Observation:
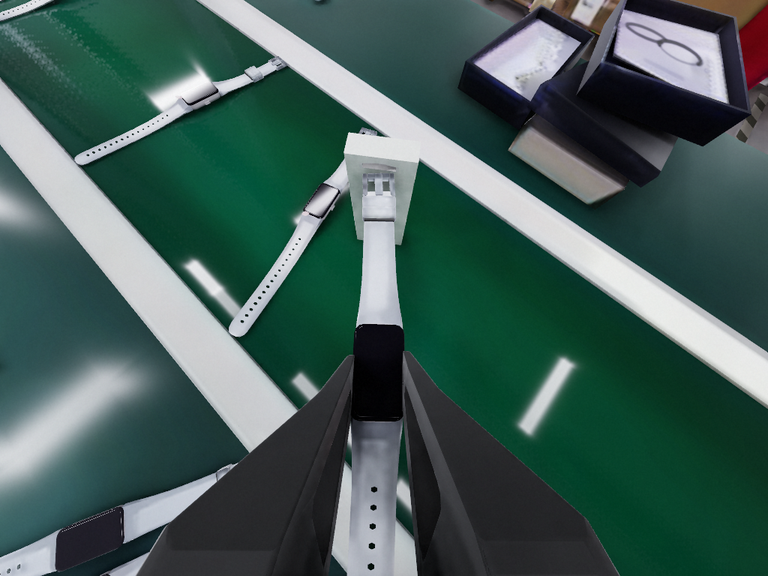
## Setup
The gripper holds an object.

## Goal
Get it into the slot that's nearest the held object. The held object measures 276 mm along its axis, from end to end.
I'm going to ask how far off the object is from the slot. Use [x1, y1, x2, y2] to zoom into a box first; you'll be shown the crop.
[280, 110, 440, 270]
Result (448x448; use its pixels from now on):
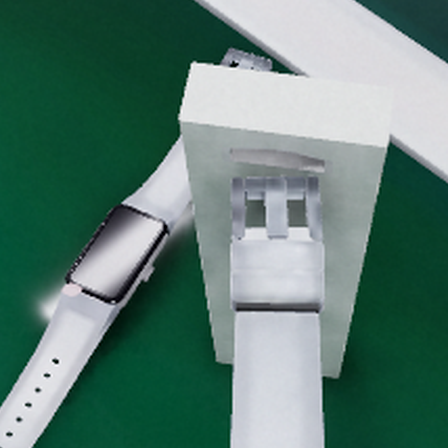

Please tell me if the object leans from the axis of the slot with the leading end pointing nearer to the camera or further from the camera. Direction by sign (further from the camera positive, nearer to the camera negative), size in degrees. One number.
2

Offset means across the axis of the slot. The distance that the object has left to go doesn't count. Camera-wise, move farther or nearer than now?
Nearer

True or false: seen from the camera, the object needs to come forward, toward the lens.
True

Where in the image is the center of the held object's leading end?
(276, 177)

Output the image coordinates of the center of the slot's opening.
(277, 158)

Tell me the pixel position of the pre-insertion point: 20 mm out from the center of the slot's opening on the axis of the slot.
(264, 230)

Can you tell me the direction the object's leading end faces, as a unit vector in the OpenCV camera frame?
[0.00, -0.95, 0.32]

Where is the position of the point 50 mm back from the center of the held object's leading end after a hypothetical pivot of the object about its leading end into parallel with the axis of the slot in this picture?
(243, 367)

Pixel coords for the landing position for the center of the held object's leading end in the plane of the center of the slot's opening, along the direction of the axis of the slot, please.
(277, 170)

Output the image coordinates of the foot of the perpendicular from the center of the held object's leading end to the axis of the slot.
(275, 165)
